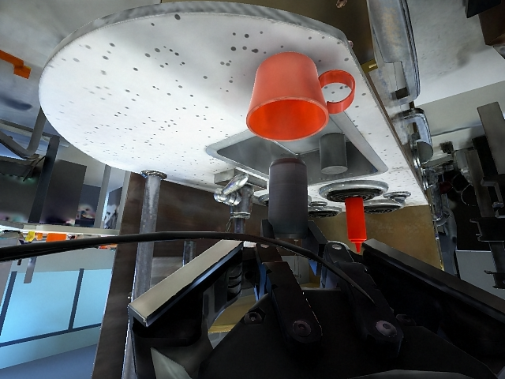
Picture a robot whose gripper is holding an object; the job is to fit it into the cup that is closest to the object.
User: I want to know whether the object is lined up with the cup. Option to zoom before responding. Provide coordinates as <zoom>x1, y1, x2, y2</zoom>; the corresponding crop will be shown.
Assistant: <zoom>190, 30, 420, 260</zoom>
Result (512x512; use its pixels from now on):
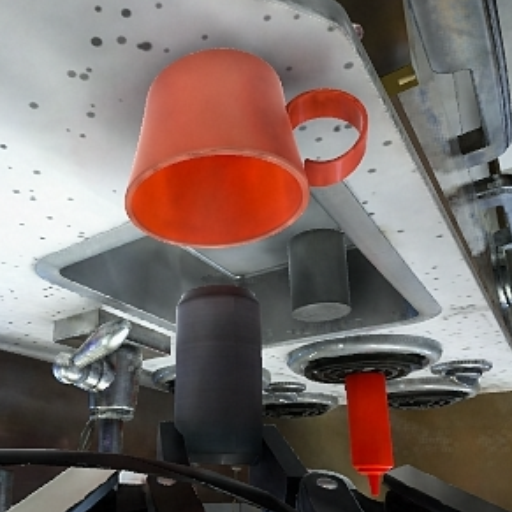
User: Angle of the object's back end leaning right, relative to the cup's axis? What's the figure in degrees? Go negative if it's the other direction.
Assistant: -0.8
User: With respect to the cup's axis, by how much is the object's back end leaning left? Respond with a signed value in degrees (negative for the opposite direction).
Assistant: 0.8
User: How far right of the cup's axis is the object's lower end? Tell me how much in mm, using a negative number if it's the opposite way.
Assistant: 0.5
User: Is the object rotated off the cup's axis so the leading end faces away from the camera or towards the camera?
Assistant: towards
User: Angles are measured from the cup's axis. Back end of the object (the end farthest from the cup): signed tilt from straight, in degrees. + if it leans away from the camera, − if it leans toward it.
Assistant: 2.9°
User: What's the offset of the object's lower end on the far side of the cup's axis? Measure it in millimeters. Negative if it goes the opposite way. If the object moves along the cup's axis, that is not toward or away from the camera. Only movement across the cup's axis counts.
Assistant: 11.4
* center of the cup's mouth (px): [214, 208]
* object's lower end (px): [217, 296]
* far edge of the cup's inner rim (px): [215, 246]
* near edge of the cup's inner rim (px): [213, 156]
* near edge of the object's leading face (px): [217, 284]
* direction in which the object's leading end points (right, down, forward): [0.03, -0.98, 0.20]
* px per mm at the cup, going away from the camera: 1.6
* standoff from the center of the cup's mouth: 26.0 mm
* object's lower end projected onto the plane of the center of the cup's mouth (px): [216, 225]
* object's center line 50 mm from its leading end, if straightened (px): [220, 450]
